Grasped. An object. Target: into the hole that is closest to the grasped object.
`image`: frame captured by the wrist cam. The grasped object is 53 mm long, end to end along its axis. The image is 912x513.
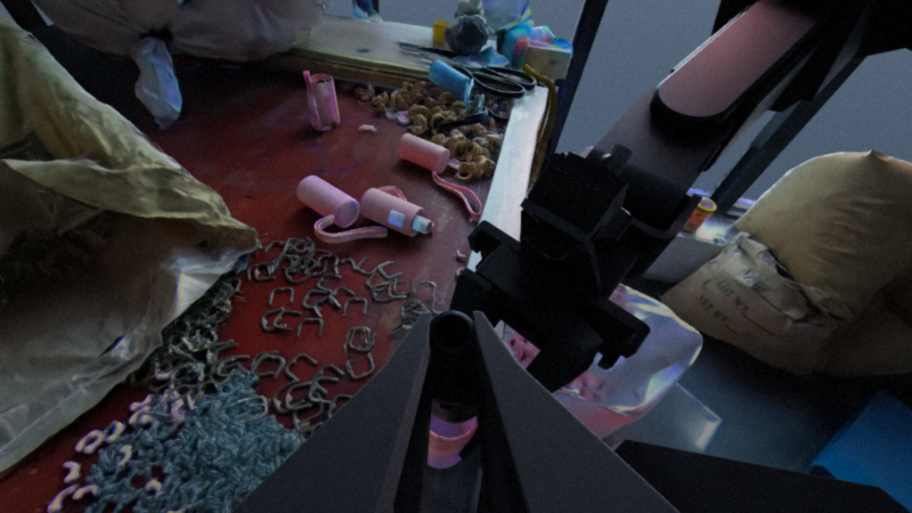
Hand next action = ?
Tilt the object's top 5.2° to the right and 5.9° away from the viewer, pivoting on its bottom. Shift the object 2.4 mm away from the viewer. Then push it straight in.
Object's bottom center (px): (454, 387)
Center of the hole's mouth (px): (450, 405)
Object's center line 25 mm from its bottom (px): (453, 365)
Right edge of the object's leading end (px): (487, 396)
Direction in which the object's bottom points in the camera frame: [0.01, 0.61, 0.79]
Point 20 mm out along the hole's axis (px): (454, 389)
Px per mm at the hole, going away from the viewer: 2.2
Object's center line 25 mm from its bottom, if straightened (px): (461, 360)
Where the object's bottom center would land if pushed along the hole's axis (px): (448, 410)
